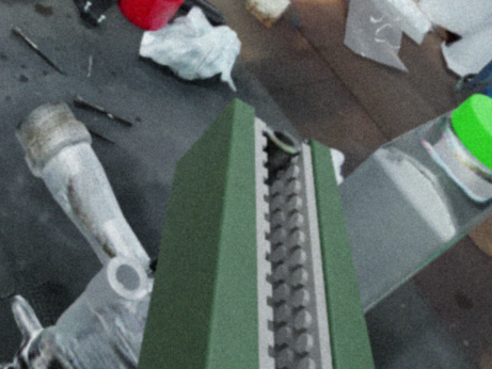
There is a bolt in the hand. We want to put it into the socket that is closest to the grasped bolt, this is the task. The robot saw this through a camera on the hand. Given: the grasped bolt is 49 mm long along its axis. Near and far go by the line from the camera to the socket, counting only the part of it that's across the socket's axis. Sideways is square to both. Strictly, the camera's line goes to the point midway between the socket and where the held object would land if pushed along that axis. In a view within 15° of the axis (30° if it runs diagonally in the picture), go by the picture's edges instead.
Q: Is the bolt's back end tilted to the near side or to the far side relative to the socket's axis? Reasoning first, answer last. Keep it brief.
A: If it were straight, the bolt would be seen about 44° from end-on
It's seen about 46° from end-on
Its back end leans 46 - 44 = 2° to the far side, so its leading end points to the near side
Answer: Far side
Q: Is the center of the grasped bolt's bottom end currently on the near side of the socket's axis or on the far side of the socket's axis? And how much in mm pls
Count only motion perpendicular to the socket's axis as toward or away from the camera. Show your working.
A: Leading end at (158, 271), socket at (128, 276)
Gap along the axis ≈ 12.3 mm
Pushed straight in, it lands at (132, 298)
Its miss has a component of 11.2 px to the near side
Scale that way ≈ 3.23 px/mm
Offset = 11.2 / 3.23 = 3.5 mm
Answer: 3.5 mm to the near side
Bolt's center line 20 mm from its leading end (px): (205, 221)
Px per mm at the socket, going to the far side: 3.2
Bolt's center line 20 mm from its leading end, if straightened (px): (204, 223)
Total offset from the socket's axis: 5.3 mm
